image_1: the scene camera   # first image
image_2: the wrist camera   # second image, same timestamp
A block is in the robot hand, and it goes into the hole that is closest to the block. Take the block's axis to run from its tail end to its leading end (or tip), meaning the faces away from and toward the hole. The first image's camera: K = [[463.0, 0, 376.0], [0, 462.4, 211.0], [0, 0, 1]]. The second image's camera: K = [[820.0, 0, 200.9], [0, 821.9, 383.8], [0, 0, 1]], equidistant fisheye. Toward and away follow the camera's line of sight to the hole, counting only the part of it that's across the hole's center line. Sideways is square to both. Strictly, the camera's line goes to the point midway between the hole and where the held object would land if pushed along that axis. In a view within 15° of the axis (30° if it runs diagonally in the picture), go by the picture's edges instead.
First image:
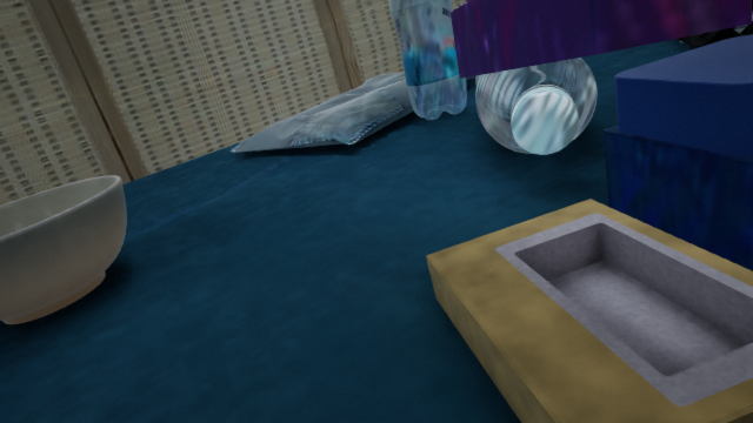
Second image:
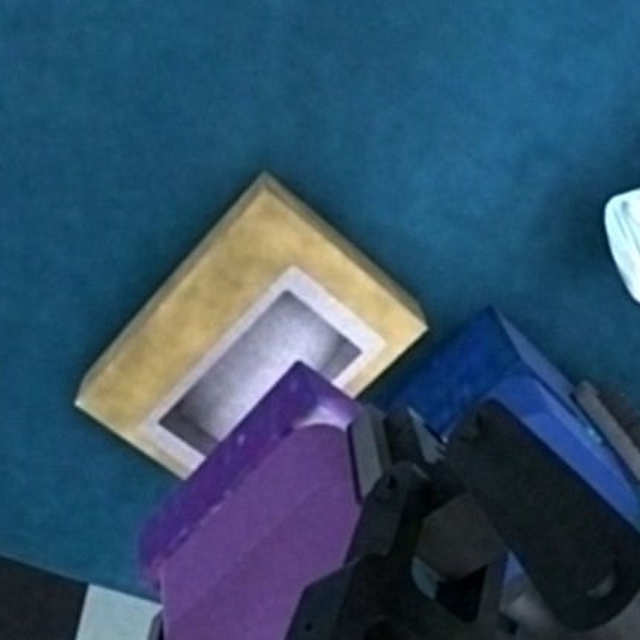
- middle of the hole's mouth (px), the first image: [625, 280]
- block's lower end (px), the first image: [569, 58]
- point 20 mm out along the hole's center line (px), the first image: [620, 213]
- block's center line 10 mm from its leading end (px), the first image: [565, 12]
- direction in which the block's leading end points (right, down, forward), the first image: [0.19, 0.95, 0.25]
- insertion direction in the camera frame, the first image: [0.25, 0.90, 0.36]
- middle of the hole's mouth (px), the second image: [257, 388]
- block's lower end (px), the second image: [260, 481]
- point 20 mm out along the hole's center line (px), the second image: [257, 423]
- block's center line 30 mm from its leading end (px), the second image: [279, 561]
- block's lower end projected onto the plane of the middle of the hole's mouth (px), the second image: [261, 363]
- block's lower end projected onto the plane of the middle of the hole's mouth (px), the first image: [591, 274]
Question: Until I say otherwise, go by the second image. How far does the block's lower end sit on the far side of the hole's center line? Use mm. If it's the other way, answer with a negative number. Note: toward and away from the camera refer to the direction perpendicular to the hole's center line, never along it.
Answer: -8.8
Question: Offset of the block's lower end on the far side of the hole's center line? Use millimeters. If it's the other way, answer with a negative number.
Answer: -8.8
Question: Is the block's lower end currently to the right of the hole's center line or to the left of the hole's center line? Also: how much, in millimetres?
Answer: right, 1.1 mm
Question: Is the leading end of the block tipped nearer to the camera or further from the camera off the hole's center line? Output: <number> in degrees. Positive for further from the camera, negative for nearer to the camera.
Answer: 1
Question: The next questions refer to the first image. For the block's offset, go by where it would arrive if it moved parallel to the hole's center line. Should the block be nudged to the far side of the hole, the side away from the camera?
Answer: No
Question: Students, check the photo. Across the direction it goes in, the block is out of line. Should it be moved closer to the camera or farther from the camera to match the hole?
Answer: Closer
